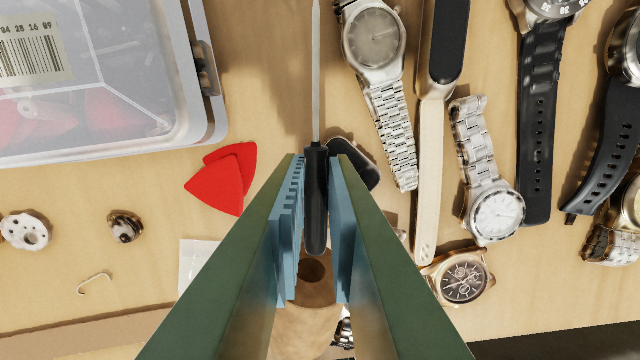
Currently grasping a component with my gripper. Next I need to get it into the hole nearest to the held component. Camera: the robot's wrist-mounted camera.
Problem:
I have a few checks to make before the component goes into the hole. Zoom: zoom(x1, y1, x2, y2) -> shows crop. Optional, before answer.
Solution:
zoom(210, 150, 370, 310)
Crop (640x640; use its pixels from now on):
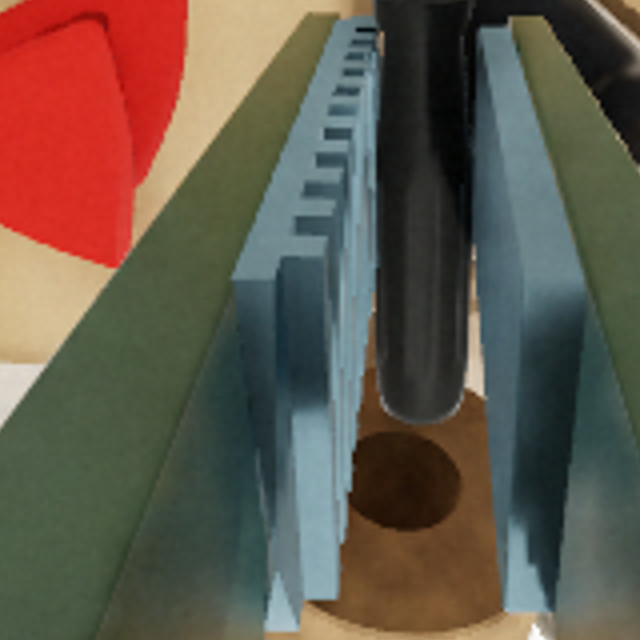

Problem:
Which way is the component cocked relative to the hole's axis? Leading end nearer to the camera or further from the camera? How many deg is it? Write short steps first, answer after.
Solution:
If it were straight, the component would be seen about 49° from end-on
It's seen about 48° from end-on
Its back end leans 49 - 48 = 1° nearer to the camera, so its leading end points further from the camera
Answer: further, 1°

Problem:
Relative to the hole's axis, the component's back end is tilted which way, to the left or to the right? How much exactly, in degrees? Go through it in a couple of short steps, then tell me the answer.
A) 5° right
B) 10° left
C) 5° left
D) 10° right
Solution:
Leading end at (421, 402)
30 mm back along its center line: (421, 164)
If it were straight, that would be at (472, 168)
The difference has a component of 50.5 px to the left
At about 10.03 px/mm, that's 50.5 / 10.03 = 5.0 mm
Its back end leans asin(5.0 / 30) = 10° that way, so its leading end points to the right
Answer: B

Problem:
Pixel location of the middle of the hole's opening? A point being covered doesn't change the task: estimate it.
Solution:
(400, 477)

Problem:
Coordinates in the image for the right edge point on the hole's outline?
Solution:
(462, 492)

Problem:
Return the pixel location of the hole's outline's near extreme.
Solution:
(389, 528)

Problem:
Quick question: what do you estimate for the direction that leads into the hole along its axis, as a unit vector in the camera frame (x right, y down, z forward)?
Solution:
[-0.18, 0.91, 0.38]

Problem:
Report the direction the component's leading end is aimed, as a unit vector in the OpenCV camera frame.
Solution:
[-0.01, 0.92, 0.39]

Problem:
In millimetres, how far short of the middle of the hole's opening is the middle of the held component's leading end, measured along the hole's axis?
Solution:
11.1 mm

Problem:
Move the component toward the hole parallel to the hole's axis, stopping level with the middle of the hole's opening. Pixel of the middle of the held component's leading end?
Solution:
(405, 475)

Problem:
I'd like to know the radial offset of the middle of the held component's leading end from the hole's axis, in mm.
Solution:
0.7 mm
